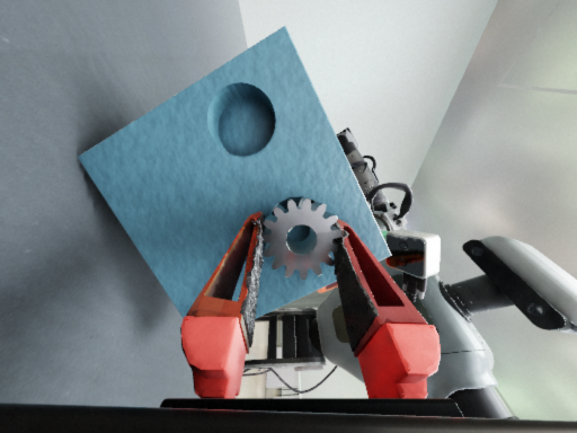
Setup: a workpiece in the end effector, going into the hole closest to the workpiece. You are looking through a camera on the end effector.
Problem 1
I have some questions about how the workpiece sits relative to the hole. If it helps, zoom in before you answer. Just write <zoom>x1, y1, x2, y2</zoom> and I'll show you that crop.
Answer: <zoom>250, 150, 380, 280</zoom>
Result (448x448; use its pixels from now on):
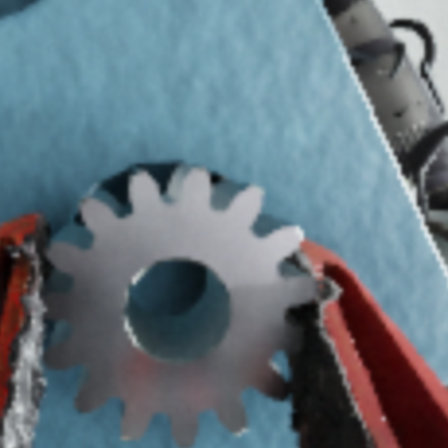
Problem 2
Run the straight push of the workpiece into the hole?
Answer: Yes. It's lined up and straight, so slide it straight in.
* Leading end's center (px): [166, 277]
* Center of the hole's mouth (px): [165, 271]
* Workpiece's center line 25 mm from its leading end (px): [177, 310]
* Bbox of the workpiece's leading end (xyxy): [55, 165, 278, 385]
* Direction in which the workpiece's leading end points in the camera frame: [-0.01, -0.11, 0.99]
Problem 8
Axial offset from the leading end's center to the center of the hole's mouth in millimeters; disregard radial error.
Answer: Unclear from nearly end-on: probably 0 to 13 mm. A look from the side would help.
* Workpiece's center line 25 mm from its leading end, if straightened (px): [171, 314]
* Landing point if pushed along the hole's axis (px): [166, 273]
